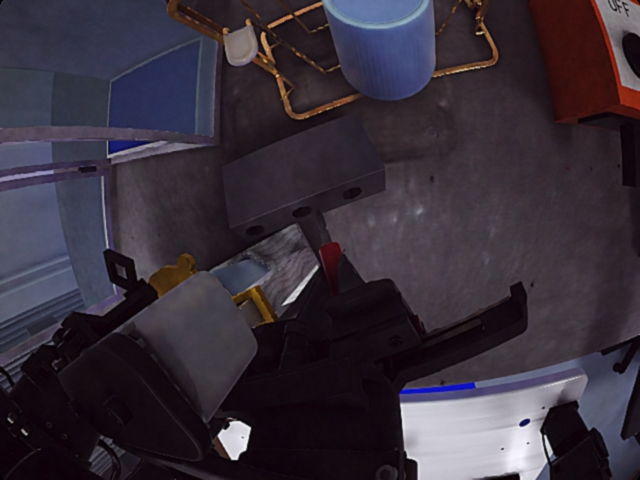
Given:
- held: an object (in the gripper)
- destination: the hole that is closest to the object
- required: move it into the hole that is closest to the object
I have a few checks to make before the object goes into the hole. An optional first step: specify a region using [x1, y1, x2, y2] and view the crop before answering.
[250, 160, 370, 280]
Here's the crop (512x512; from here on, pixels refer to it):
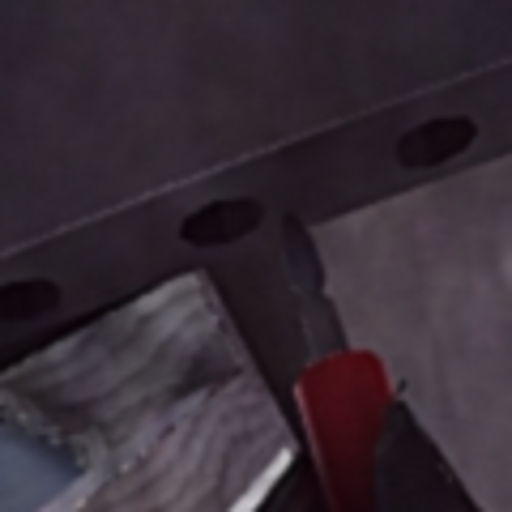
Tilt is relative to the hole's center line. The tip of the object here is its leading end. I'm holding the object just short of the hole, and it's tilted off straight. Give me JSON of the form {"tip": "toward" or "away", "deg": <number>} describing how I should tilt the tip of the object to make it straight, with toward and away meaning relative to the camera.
{"tip": "toward", "deg": 6}
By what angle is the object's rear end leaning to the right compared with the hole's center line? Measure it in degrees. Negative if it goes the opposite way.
-1
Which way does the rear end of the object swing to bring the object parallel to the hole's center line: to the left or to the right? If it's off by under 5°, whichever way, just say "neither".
neither
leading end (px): [288, 214]
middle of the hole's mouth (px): [222, 222]
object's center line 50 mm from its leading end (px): [369, 471]
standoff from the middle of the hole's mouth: 2.6 mm
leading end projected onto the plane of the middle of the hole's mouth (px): [284, 202]
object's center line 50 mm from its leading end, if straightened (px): [375, 480]
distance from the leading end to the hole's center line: 11.4 mm
